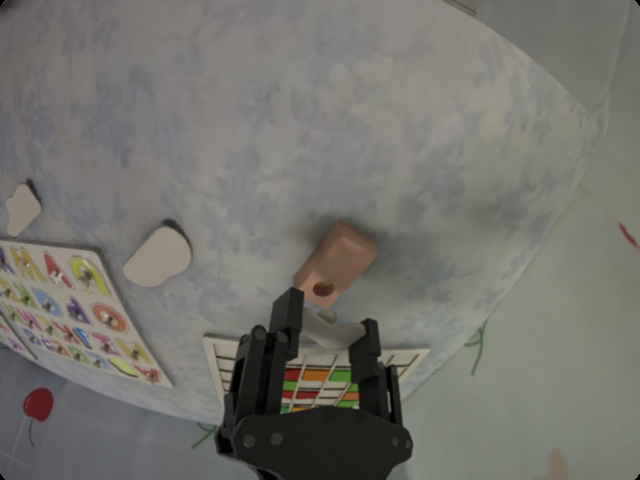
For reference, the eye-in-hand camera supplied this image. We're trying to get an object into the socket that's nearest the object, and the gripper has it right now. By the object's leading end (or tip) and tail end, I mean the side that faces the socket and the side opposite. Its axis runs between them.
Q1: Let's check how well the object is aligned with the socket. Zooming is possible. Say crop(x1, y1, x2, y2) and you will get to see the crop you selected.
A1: crop(280, 250, 390, 360)
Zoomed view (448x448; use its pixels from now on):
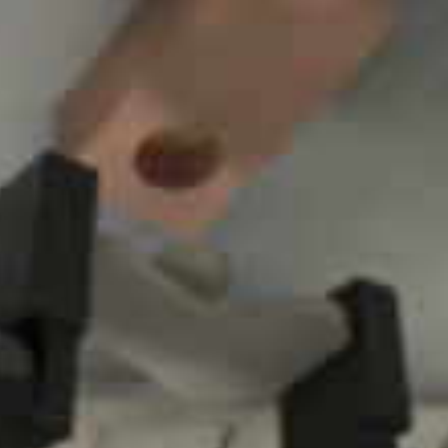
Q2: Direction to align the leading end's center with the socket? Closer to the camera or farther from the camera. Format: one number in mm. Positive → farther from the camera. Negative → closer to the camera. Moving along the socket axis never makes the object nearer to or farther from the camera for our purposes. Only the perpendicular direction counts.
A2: 4
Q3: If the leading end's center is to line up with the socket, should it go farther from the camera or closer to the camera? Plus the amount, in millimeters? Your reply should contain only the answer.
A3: farther, 4 mm
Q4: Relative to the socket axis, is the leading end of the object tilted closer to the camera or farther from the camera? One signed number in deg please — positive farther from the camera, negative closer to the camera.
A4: 0
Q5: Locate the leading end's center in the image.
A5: (185, 258)
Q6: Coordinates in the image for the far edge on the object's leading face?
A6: (188, 281)
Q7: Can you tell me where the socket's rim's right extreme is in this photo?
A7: (223, 155)
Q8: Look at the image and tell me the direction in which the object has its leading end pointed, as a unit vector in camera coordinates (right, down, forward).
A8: [-0.07, -0.58, 0.81]
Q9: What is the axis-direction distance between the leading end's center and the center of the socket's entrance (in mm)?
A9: 23 mm
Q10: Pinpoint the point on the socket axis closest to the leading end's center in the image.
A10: (189, 274)
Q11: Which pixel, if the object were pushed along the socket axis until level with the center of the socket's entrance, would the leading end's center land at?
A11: (174, 142)
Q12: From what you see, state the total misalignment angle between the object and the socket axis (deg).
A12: 1°
